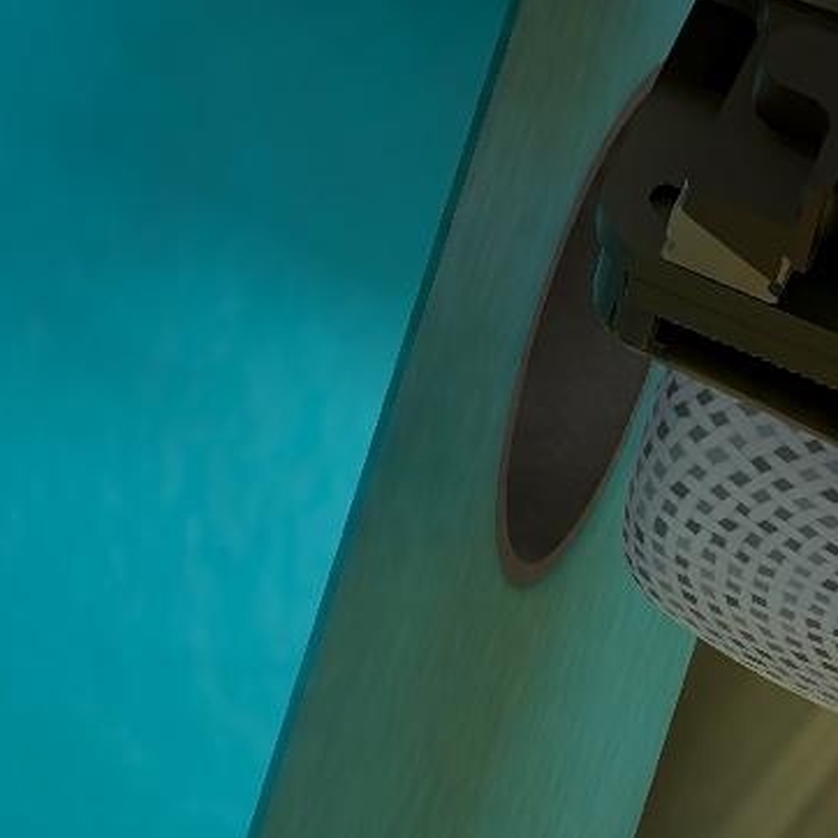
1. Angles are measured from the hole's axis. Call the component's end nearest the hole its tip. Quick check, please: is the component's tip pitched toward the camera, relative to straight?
Yes
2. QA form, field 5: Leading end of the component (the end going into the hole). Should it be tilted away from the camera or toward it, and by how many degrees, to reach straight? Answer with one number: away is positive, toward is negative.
5°
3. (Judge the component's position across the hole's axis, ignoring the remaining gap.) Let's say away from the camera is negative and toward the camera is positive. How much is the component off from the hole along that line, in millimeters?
+3.6 mm
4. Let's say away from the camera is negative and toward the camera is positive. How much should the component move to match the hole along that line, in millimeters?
-3.6 mm
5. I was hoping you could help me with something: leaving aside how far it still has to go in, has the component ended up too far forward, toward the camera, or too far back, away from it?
forward
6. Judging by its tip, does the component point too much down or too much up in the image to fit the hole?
up
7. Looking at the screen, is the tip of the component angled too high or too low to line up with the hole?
Too high
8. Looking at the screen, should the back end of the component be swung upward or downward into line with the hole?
upward
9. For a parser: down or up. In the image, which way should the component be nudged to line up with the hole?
up
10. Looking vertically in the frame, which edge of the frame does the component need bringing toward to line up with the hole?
The top edge
